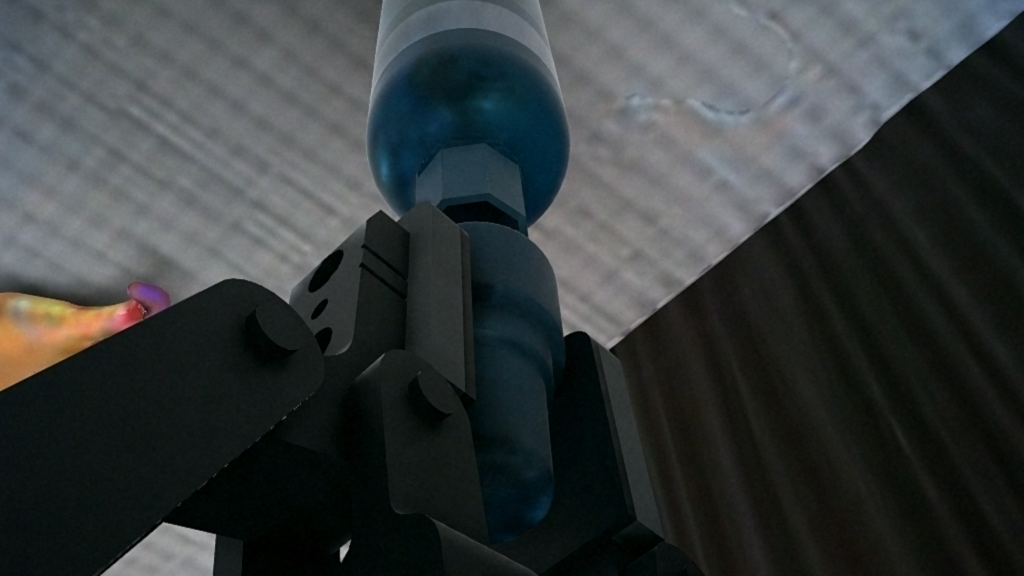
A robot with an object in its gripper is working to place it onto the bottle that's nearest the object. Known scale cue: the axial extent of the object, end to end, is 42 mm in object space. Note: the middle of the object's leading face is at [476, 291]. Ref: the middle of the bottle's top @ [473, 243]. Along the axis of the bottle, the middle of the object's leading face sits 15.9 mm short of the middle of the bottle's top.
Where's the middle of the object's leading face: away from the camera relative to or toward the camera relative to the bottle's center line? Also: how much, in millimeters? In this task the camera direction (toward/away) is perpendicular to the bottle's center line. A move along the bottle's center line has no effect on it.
toward, 1.5 mm
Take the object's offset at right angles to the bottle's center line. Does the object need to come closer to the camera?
No.
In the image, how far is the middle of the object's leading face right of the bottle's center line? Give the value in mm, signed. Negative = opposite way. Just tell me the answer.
-0.1
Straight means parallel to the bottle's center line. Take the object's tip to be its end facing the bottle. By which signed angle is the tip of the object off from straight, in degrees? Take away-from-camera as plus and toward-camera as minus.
-1.8°
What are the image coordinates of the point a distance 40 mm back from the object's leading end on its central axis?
[484, 493]
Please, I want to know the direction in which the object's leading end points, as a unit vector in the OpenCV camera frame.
[-0.05, -0.58, 0.81]
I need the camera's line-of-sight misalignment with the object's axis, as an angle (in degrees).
35.9°
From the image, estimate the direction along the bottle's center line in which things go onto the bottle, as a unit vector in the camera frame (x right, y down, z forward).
[-0.06, -0.56, 0.83]
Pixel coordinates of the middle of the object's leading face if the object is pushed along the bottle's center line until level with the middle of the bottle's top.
[473, 235]
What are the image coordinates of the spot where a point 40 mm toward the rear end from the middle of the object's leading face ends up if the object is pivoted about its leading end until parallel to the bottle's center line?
[487, 485]
